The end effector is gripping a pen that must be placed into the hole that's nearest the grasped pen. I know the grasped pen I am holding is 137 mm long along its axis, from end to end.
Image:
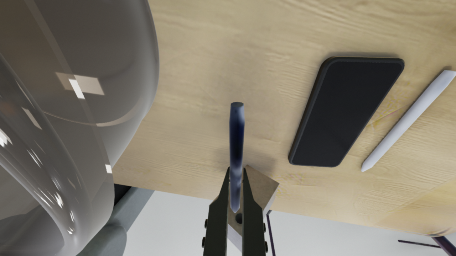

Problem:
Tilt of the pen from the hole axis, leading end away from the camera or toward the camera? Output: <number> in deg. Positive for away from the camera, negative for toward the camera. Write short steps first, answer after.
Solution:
If it were straight, the pen would be seen about 25° from end-on
It's seen about 25° from end-on
Its back end leans 25 - 25 = 0°
Answer: 0
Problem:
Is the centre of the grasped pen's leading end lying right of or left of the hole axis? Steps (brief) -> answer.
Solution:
Leading end at [234, 211], hole at [240, 218]
Gap along the axis ≈ 21.8 mm
Pushed straight in, it lands at [234, 219]
Its miss has a component of 5.4 px left
Scale that way ≈ 0.78 px/mm
Offset = 5.4 / 0.78 = 6.9 mm
Answer: left
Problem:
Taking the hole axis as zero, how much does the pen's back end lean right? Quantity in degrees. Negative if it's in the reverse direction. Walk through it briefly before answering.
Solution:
Leading end at [234, 211]
50 mm back along its center line: [235, 186]
If it were straight, that would be at [235, 186]
The difference has a component of 0.0 px left
At about 1.01 px/mm, that's 0.0 / 1.01 = 0.0 mm
Its back end leans asin(0.0 / 50) = 0° that way
Answer: 0
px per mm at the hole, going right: 0.8
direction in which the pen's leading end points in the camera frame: [0.02, 0.84, 0.55]
